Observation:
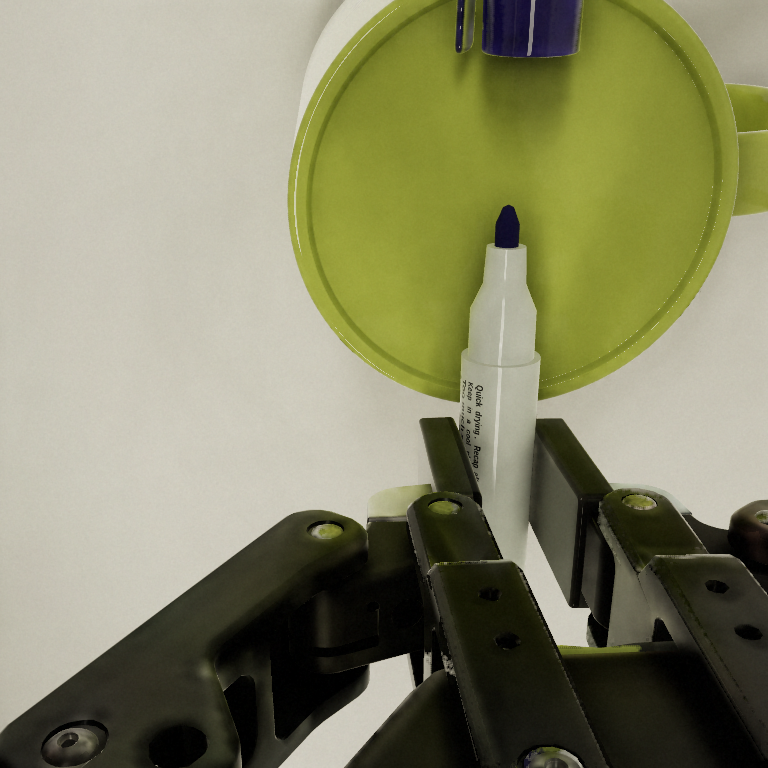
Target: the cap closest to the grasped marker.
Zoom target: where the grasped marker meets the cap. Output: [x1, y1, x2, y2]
[310, 0, 670, 360]
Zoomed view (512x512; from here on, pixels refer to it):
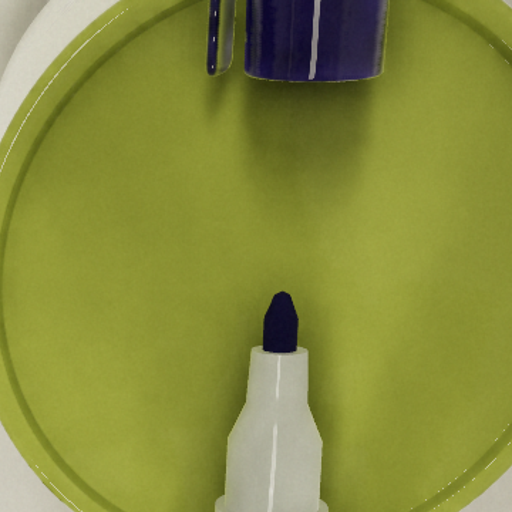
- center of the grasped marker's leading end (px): (282, 290)
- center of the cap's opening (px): (313, 73)
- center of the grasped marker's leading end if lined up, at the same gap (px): (299, 299)
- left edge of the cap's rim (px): (254, 73)
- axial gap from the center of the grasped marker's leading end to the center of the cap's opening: 26.1 mm

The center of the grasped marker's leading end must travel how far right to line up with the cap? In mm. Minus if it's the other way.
2.1

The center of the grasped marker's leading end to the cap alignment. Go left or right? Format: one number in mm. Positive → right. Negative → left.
2.1
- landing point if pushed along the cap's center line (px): (294, 69)
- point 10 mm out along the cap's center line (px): (307, 165)
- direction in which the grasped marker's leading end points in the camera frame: [0.00, -0.94, -0.34]

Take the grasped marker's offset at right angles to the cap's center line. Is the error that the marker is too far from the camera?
Yes

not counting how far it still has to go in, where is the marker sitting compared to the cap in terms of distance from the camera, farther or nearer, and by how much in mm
farther, 3.9 mm

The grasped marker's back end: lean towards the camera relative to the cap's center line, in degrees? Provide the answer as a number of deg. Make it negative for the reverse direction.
8

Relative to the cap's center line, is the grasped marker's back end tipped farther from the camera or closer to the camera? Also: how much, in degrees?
8° closer
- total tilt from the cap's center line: 8°
